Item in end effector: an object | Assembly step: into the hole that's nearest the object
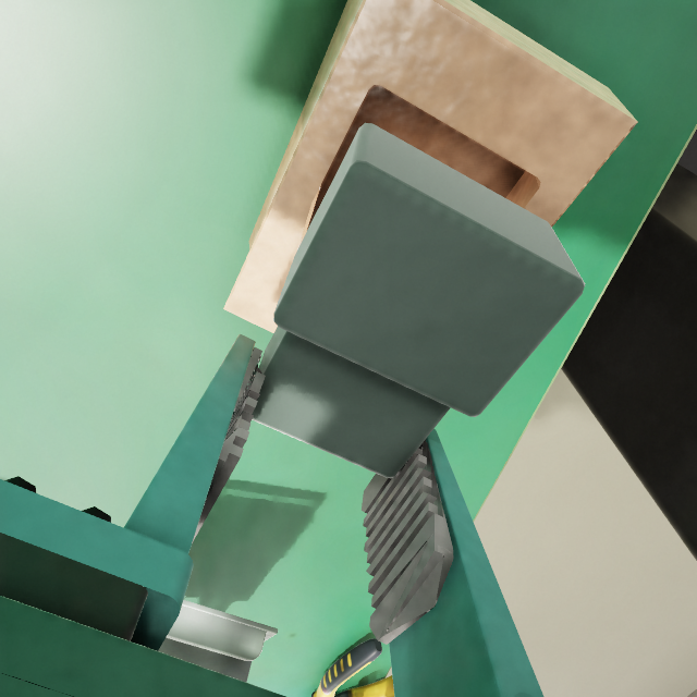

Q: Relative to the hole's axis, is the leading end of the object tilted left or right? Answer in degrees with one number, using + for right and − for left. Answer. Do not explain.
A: -3

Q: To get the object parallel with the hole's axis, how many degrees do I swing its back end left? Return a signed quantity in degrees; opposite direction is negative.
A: 3

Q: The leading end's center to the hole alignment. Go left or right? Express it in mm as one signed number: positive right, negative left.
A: -1

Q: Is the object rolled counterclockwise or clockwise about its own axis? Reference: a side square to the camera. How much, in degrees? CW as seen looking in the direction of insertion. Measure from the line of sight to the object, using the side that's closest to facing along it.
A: 28° clockwise

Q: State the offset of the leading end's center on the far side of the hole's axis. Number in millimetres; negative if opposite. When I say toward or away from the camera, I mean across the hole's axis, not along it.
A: -1

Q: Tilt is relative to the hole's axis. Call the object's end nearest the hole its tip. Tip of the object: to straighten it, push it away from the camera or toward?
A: Toward

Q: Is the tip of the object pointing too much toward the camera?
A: No

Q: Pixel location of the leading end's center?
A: (388, 289)

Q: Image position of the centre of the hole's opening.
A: (394, 238)

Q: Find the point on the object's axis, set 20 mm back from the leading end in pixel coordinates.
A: (387, 334)

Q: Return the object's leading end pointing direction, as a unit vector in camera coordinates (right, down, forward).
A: [0.07, -0.54, 0.84]

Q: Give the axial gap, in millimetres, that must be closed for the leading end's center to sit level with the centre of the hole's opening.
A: 28 mm
